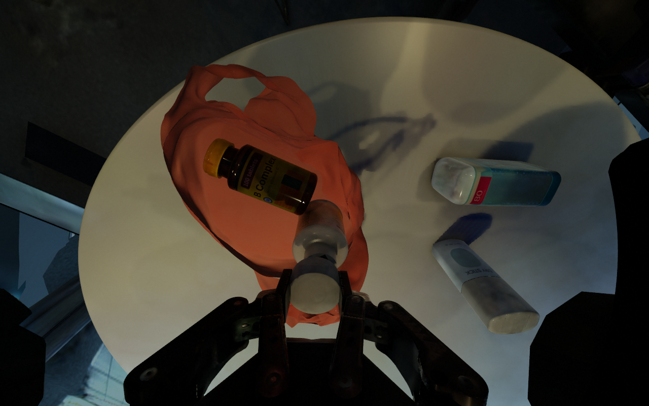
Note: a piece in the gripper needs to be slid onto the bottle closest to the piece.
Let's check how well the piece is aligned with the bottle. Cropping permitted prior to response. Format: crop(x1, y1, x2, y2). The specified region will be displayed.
crop(270, 240, 370, 340)
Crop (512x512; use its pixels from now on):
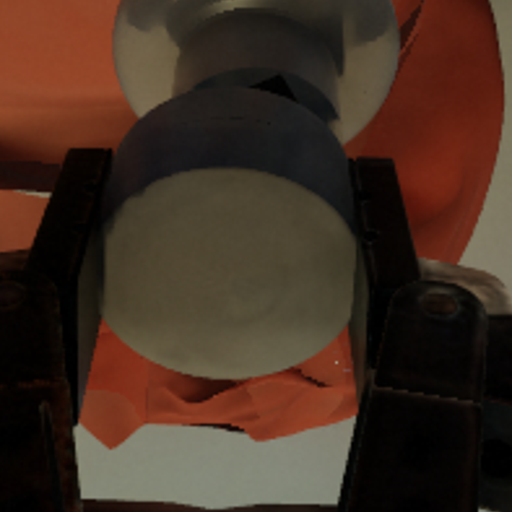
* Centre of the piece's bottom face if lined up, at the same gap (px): [254, 224]
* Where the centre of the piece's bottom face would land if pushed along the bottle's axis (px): [233, 104]
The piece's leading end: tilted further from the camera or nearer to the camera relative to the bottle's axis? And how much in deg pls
Further, 2 degrees
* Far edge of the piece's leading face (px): [229, 281]
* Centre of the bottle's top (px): [254, 139]
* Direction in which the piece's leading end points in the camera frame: [0.00, -0.37, 0.93]
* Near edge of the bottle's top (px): [256, 66]
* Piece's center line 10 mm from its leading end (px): [228, 233]
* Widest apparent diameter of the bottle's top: 176 px
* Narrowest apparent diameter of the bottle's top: 138 px
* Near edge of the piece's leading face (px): [232, 86]
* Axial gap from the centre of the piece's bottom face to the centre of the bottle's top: 20.3 mm
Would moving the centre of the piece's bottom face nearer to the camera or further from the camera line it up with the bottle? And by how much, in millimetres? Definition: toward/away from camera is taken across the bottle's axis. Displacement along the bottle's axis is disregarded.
Further, 7.6 mm
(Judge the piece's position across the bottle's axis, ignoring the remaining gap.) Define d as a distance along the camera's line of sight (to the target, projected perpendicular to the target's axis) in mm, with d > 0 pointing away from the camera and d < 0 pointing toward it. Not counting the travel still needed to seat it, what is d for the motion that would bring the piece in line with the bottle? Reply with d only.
7.6
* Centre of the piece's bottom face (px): [231, 187]
